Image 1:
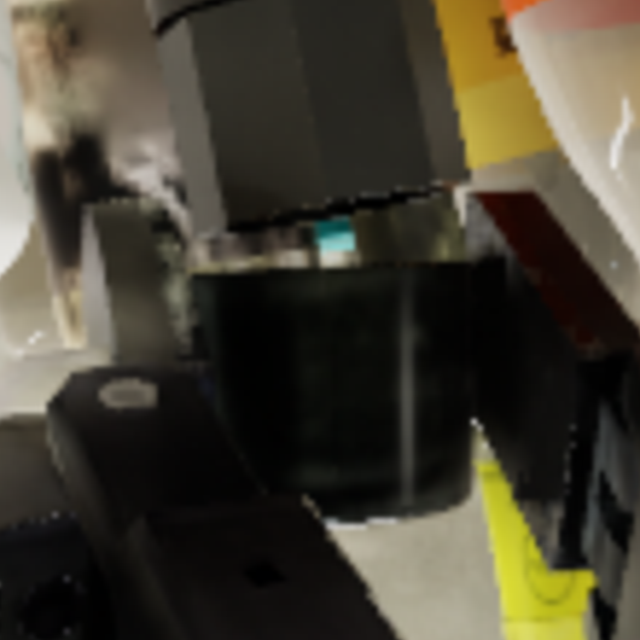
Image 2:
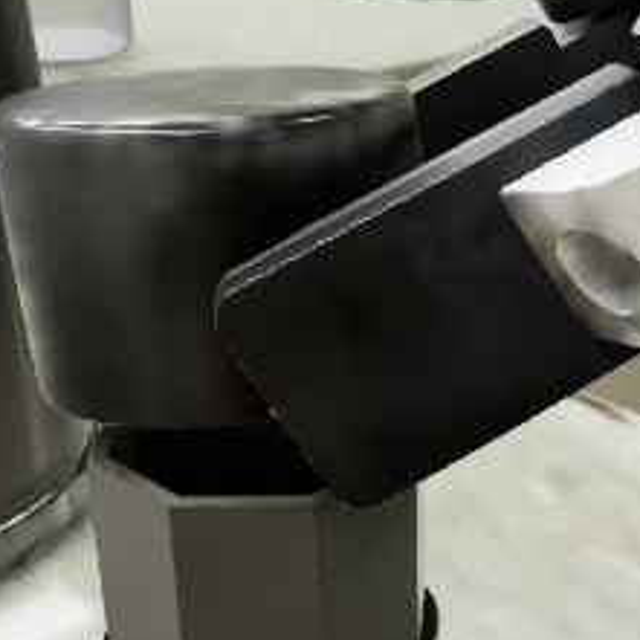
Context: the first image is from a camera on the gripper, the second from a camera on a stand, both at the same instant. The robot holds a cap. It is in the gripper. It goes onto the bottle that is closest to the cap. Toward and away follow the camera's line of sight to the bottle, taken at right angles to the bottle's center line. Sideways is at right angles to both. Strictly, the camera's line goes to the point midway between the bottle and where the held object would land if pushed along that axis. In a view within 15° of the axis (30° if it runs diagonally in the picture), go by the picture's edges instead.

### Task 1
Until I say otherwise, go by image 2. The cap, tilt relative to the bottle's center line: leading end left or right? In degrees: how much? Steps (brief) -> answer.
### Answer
Leading end at (253, 362)
20 mm back along its center line: (219, 142)
If it were straight, that would be at (239, 148)
The difference has a component of 19.8 px left
At about 12.83 px/mm, that's 19.8 / 12.83 = 1.5 mm
Its back end leans asin(1.5 / 20) = 4° that way, so its leading end points right
=> 4 degrees right

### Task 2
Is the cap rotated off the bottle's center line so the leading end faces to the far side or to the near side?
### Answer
Near side

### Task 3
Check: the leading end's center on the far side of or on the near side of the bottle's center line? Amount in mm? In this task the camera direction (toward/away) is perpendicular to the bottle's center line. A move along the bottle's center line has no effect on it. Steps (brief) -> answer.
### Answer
Image 2: leading end at (253, 362), bottle at (264, 428)
Image 1: leading end at (306, 266), bottle at (333, 211)
Let g be the gap along the axis, d the offset away from image 2's camera, and s the offset to the right in image 2
s ≈ -0.6 mm
In image 2 it looks 6.0 mm out along the axis: 0.88 g + 0.47 d = 6.0
In image 1 it looks -3.7 mm across the axis (right is positive): -0.98 d + 0.22 s = -3.7
Solving: g = 4.9 mm, d = 3.6 mm
=> 3.6 mm to the far side

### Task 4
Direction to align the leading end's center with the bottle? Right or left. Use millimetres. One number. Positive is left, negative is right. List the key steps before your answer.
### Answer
Leading end at (253, 362), bottle at (264, 428)
Gap along the axis ≈ 4.9 mm
Pushed straight on, it lands at (256, 410)
Its miss has a component of 6.9 px left
Scale that way ≈ 11.98 px/mm
Offset = 6.9 / 11.98 = 0.6 mm
=> -0.6
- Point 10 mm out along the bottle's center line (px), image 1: (351, 309)
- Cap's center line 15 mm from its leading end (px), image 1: (312, 415)
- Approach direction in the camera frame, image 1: [-0.17, -0.98, 0.14]
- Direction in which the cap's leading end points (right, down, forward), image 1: [-0.04, -1.00, 0.06]
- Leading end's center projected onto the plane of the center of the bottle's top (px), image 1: (297, 218)

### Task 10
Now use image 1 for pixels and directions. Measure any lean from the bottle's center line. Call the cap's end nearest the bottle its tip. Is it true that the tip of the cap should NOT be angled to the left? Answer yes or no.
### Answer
no

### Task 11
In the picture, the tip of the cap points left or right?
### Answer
right
